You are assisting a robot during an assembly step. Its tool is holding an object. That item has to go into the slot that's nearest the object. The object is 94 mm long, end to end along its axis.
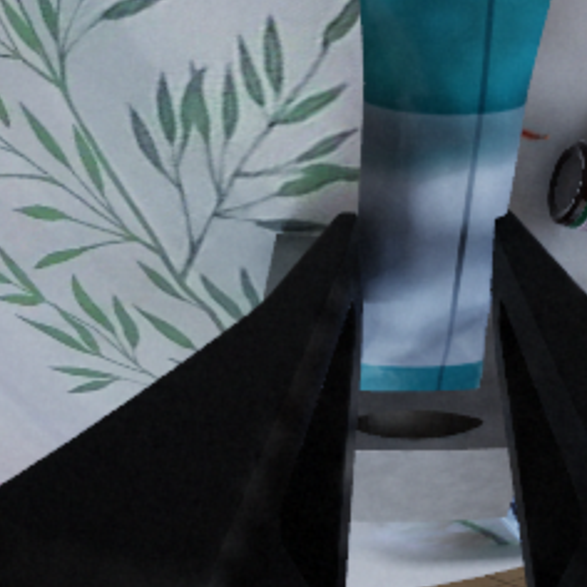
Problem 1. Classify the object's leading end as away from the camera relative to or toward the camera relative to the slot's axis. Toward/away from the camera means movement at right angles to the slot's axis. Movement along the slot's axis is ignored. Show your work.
Leading end at (415, 389), slot at (414, 424)
Gap along the axis ≈ 16.8 mm
Pushed straight in, it lands at (411, 434)
Its miss has a component of 10.1 px toward the camera
Scale that way ≈ 3.45 px/mm
Offset = 10.1 / 3.45 = 2.9 mm
Answer: toward

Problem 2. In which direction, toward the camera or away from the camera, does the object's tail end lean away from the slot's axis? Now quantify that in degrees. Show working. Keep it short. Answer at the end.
Leading end at (415, 389)
50 mm back along its center line: (435, 211)
If it were straight, that would be at (435, 195)
The difference has a component of 15.2 px toward the camera
At about 3.56 px/mm, that's 15.2 / 3.56 = 4.3 mm
Its tail end leans asin(4.3 / 50) = 5° that way, so its leading end points away from the camera
Answer: toward, 5°

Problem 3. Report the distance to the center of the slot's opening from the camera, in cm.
15.7 cm
